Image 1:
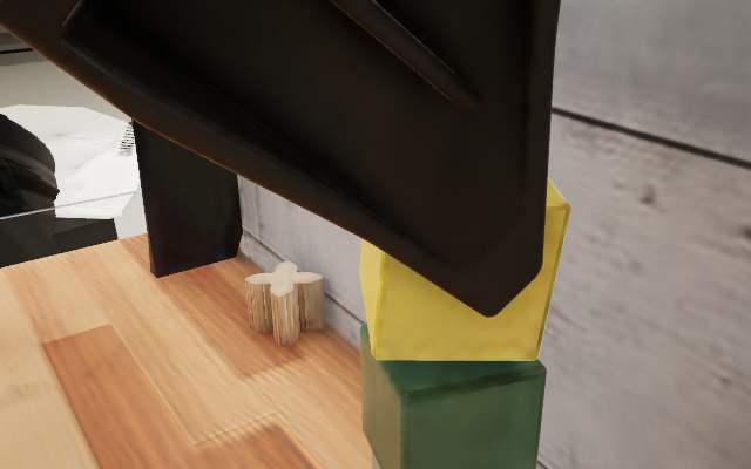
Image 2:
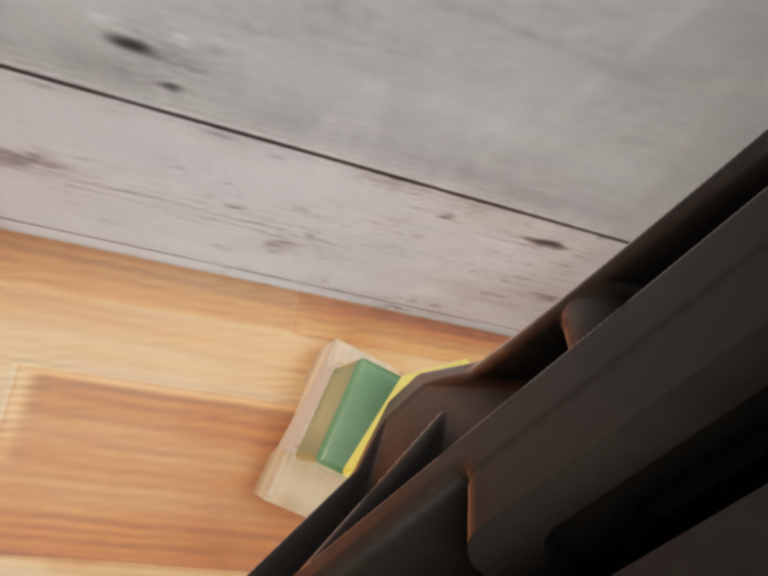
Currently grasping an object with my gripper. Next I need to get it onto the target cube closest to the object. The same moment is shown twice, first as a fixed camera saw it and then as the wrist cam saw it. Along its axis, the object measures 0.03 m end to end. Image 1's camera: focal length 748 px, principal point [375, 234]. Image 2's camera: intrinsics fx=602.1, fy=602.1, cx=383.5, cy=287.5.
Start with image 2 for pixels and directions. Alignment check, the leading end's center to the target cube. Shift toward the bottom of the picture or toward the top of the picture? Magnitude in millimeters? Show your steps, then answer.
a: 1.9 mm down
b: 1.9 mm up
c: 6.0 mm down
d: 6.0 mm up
Leading end at [415, 455], target cube at [386, 429]
Gap along the axis ≈ 10.5 mm
Pushed straight on, it lands at [400, 453]
Its miss has a component of 23.5 px toward the bottom of the picture
Scale that way ≈ 3.93 px/mm
Offset = 23.5 / 3.93 = 6.0 mm
Final answer: d
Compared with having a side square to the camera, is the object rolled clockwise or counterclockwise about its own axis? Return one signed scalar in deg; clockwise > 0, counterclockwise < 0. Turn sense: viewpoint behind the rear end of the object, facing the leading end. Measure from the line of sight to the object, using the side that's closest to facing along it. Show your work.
Across its leading end, its midline runs from [385, 508] to [443, 407]
Square to the camera, that would run from [417, 518] to [414, 395]
So it's rolled about 35° clockwise
Final answer: 35
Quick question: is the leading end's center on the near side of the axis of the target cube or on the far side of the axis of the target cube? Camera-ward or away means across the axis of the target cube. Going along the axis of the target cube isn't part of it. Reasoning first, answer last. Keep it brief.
Image 2: leading end at [415, 455], target cube at [386, 429]
Image 1: leading end at [442, 315], target cube at [448, 343]
Let g be the gap along the axis, d the offset away from image 2's camera, and s the offset downward in image 2
s ≈ 6.0 mm
In image 2 it looks 7.1 mm out along the axis: 0.34 g + 0.94 d - 0.05 s = 7.1
In image 1 it looks 5.1 mm out along the axis: 0.84 g - 0.38 d - 0.38 s = 5.1
Solving: g = 10.6 mm, d = 4.0 mm
Final answer: Far side
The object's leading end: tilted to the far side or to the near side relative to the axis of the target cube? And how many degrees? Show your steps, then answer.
If it were straight, the object would be seen about 22° from end-on
It's seen about 28° from end-on
Its rear end leans 28 - 22 = 6° to the far side, so its leading end points to the near side
Final answer: Near side, 6°
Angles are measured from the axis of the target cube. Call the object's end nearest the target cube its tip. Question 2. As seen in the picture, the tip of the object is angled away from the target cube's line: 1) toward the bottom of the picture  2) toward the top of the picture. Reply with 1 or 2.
1
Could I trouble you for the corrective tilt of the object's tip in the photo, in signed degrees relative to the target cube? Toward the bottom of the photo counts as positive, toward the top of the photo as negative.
-3°
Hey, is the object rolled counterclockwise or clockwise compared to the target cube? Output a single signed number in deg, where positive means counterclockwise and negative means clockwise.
-12
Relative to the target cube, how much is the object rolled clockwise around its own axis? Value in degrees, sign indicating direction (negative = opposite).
12
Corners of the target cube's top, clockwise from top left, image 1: [357, 321], [486, 298], [551, 368], [402, 399]
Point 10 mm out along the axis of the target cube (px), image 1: [450, 299]
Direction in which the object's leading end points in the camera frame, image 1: [-0.08, 0.89, 0.45]
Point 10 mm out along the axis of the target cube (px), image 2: [400, 429]
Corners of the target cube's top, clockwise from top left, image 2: [361, 355], [451, 400], [412, 506], [315, 461]
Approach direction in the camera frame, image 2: [-0.33, 0.22, 0.92]
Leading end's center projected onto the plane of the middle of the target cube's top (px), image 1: [441, 363]
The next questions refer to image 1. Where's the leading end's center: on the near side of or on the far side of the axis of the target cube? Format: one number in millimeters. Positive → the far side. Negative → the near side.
-7.1
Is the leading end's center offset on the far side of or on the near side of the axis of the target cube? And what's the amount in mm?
Near side, 7.1 mm
